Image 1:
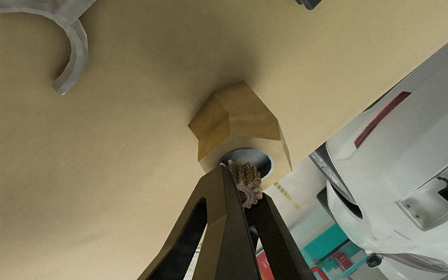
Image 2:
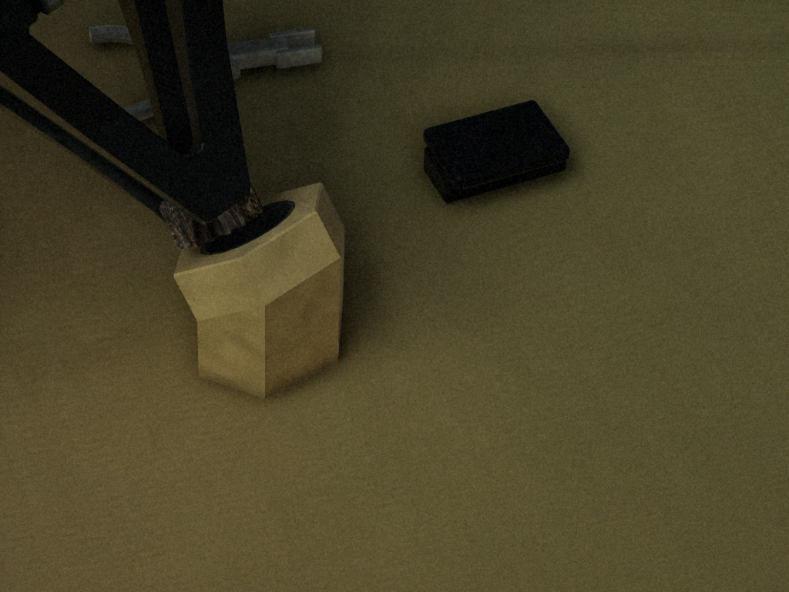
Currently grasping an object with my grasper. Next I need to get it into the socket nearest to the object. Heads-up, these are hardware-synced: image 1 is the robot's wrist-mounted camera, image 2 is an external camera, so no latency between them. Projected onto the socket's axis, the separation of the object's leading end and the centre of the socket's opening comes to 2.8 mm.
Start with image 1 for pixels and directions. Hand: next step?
Tilt the object's rear end 5° further from the camera, pivoting on its leading end. Move the object 4.4 mm to the right and 3.3 mm nearer to the camera. Then guide it straight in.
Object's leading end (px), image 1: (236, 177)
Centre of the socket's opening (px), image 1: (245, 166)
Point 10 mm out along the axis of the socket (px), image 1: (247, 185)
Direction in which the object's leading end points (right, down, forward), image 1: [0.00, -0.64, 0.76]
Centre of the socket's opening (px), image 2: (247, 227)
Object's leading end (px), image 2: (221, 228)
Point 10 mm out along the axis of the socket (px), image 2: (227, 189)
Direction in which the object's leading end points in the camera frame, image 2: [0.42, 0.88, 0.22]
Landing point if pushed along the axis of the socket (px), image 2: (226, 239)
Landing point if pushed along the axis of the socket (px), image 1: (235, 172)
